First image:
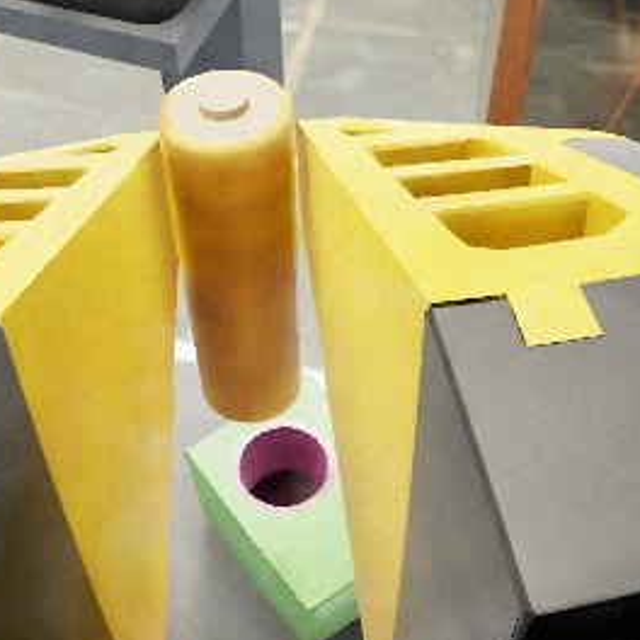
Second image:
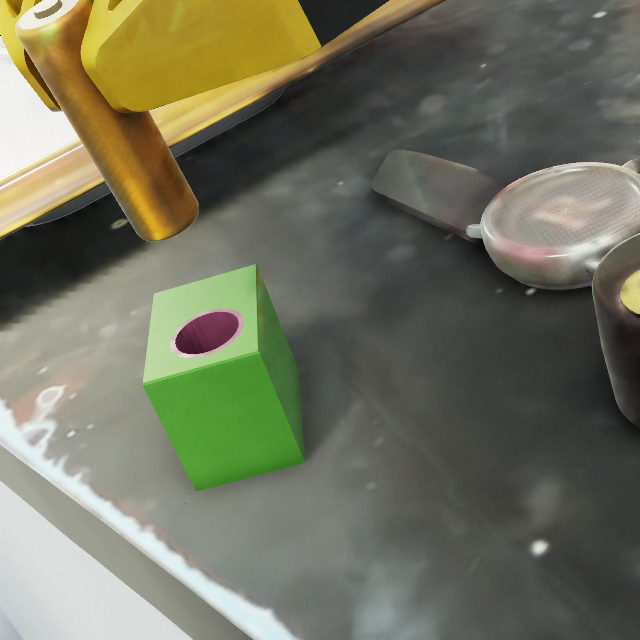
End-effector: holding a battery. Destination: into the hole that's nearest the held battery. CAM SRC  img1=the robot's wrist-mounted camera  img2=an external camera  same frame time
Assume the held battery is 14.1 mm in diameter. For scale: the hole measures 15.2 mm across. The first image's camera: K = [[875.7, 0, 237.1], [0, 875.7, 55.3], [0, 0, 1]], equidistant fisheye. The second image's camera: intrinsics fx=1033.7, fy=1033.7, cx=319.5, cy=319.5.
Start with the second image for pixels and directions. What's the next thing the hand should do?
Tilt the battery's upper end 5° right and 5° to the far side, pivoting on its leading end. Move the battery 2 mm left and 3 mm to the far side. Then push it straight in.
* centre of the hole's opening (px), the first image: (283, 466)
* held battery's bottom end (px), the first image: (252, 384)
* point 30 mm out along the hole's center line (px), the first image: (278, 385)
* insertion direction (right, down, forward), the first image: [0.07, 0.76, 0.65]
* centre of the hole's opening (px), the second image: (206, 332)
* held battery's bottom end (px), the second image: (169, 220)
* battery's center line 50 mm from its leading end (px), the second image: (46, 5)
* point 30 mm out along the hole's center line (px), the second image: (157, 221)
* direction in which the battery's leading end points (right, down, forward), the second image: [0.34, 0.70, 0.63]
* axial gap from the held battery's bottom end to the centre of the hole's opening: 30 mm
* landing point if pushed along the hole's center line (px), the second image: (218, 334)
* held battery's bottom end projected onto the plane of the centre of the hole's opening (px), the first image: (262, 466)
